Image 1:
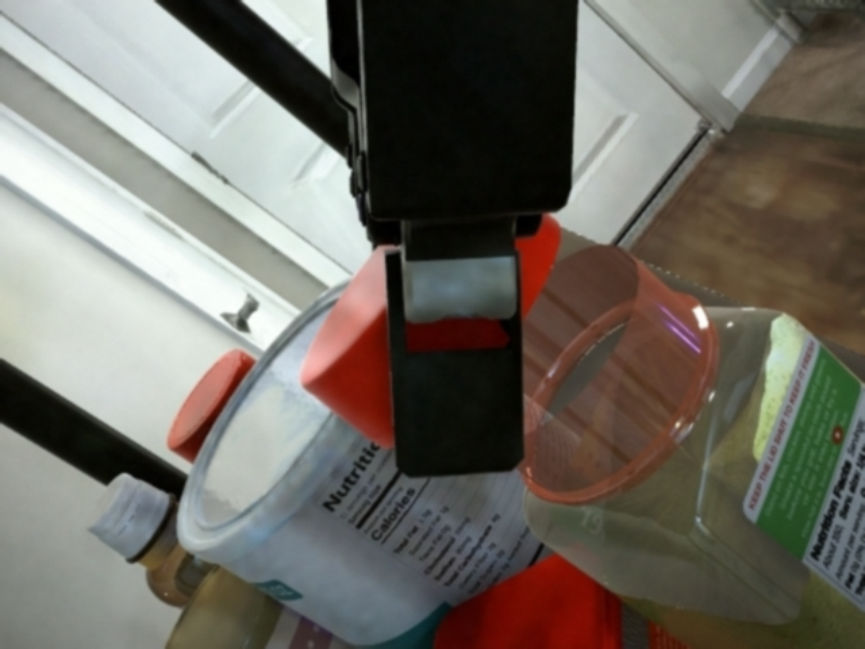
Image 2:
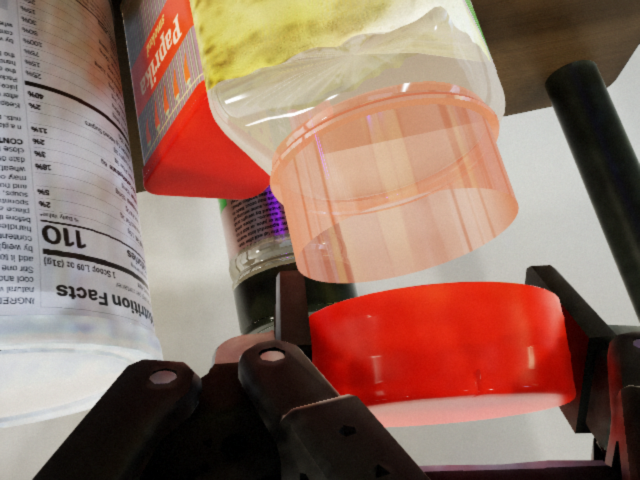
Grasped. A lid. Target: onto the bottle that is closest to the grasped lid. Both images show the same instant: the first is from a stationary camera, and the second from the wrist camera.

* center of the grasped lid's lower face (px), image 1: (465, 331)
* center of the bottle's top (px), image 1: (606, 390)
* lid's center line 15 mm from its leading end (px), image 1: (405, 284)
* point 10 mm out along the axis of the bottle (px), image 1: (573, 363)
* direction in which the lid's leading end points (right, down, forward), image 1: [0.77, 0.59, 0.22]
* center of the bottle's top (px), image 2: (385, 166)
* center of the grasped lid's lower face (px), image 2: (427, 318)
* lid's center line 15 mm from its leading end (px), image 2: (436, 388)
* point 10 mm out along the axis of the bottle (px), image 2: (397, 206)
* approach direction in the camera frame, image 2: [-0.22, -0.91, 0.36]
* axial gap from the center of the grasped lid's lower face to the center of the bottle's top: 33.7 mm
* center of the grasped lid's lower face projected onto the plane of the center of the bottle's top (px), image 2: (388, 182)
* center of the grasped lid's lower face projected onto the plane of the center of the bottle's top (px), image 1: (583, 424)
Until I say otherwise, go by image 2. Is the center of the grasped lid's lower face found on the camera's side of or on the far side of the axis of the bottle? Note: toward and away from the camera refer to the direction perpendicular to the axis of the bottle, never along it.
far side
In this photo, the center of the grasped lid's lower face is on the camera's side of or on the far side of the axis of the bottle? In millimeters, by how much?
8.6 mm to the far side
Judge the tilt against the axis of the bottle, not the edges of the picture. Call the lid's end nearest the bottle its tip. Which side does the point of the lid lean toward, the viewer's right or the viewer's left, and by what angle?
The viewer's right, 9°
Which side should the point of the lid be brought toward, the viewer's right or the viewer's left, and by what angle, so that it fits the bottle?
The viewer's left, 9°
